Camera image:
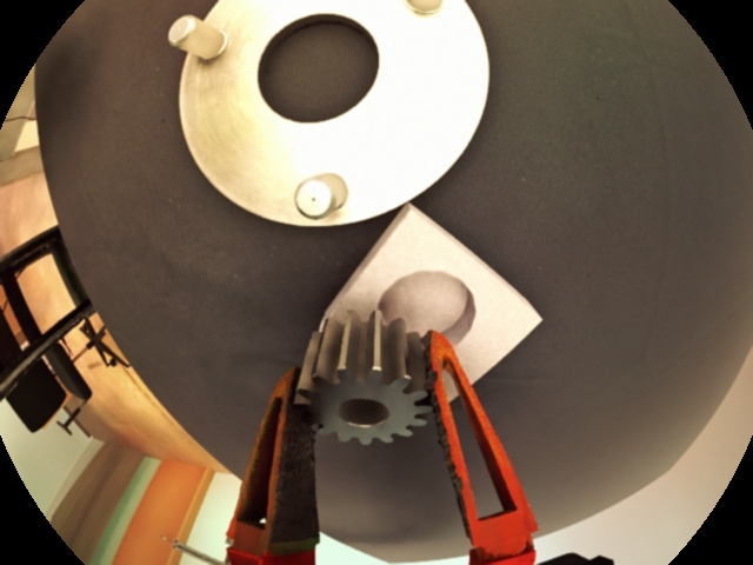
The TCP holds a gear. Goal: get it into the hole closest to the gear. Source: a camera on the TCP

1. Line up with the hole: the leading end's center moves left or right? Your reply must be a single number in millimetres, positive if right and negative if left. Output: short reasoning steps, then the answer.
Leading end at x=366, y=355, hole at x=426, y=317
Gap along the axis ≈ 22.0 mm
Pushed straight in, it lands at x=370, y=322
Its miss has a component of 56.7 px left
Scale that way ≈ 2.35 px/mm
Offset = 56.7 / 2.35 = 24.1 mm
So: 24.1
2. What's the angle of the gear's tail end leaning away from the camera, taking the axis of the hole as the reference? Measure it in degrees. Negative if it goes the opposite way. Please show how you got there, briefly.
Leading end at x=366, y=355
20 mm back along its center line: x=363, y=399
If it were straight, that would be at x=361, y=396
The difference has a component of 3.3 px away from the camera
At about 2.09 px/mm, that's 3.3 / 2.09 = 1.6 mm
Its tail end leans asin(1.6 / 20) = 5° that way, so its leading end points toward the camera
So: 5
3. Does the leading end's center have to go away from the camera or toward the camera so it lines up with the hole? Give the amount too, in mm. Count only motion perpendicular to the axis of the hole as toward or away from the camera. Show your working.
Leading end at x=366, y=355, hole at x=426, y=317
Gap along the axis ≈ 22.0 mm
Pushed straight in, it lands at x=370, y=322
Its miss has a component of 3.1 px away from the camera
Scale that way ≈ 1.96 px/mm
Offset = 3.1 / 1.96 = 1.6 mm
So: toward, 1.6 mm
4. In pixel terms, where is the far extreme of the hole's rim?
x=425, y=356
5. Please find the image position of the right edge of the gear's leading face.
x=424, y=352
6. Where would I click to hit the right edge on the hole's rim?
x=475, y=314
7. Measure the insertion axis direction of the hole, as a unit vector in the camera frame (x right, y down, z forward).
[0.05, -0.43, 0.90]
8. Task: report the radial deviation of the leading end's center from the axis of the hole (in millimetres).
24.2 mm
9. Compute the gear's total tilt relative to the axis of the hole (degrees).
5°
